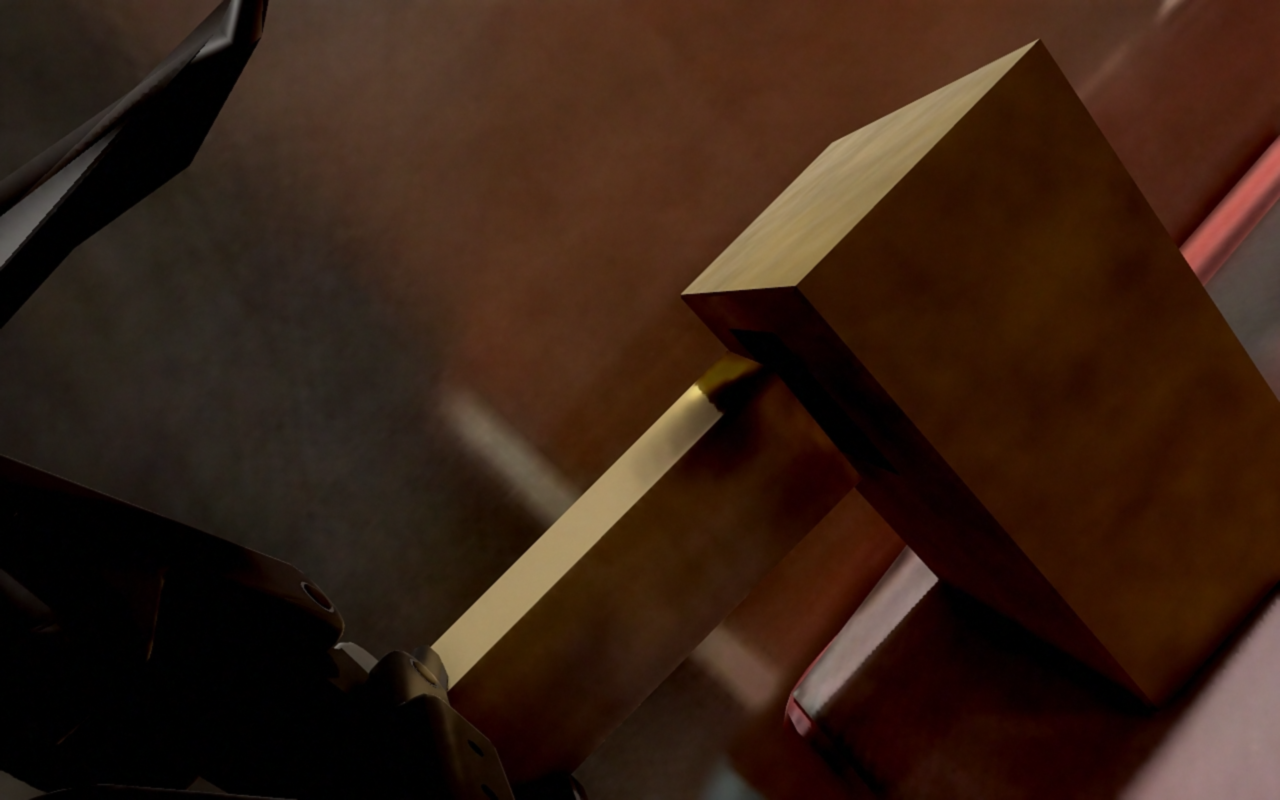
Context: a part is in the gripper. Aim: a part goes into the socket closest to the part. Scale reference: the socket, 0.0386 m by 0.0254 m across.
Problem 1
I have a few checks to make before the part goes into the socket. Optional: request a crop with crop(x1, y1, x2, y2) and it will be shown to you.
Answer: crop(490, 190, 1090, 790)
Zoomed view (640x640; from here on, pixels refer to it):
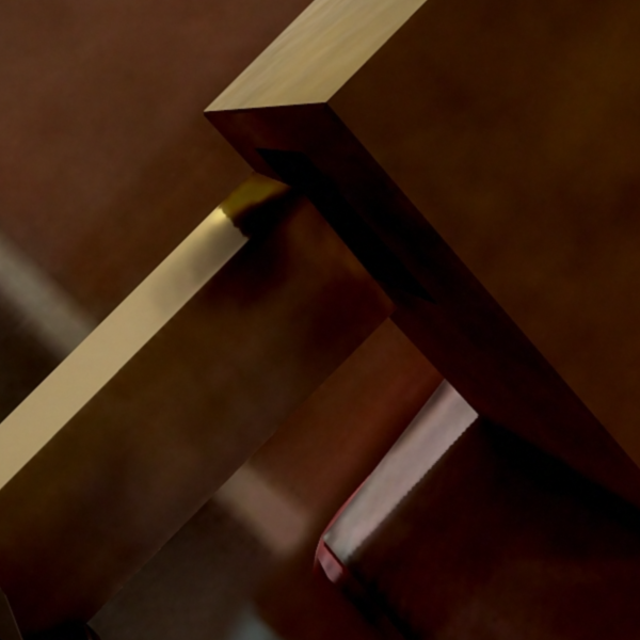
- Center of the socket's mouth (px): [341, 222]
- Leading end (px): [325, 237]
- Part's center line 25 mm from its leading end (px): [234, 327]
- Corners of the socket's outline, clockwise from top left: [253, 147], [303, 152], [439, 306], [370, 276]
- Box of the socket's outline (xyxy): [253, 147, 439, 306]
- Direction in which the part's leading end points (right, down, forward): [0.71, -0.70, 0.04]
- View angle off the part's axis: 79°
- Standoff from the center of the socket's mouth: 0.0034 m
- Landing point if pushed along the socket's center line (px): [337, 225]
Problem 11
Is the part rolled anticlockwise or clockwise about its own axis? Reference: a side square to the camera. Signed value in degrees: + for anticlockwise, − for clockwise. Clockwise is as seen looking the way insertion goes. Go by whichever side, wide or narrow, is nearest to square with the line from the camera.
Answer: -31
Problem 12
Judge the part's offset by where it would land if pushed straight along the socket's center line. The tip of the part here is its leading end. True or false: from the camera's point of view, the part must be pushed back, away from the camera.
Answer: False
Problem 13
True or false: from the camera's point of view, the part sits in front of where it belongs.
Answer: False
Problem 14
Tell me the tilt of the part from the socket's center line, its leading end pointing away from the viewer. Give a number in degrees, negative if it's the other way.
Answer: 0
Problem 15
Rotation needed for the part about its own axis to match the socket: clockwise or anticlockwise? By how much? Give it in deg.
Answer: 7° anticlockwise
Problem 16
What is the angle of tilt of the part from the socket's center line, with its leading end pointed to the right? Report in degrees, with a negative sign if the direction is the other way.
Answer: 1
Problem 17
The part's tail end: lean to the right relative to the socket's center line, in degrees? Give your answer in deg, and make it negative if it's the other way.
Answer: -1
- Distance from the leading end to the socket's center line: 0.0044 m
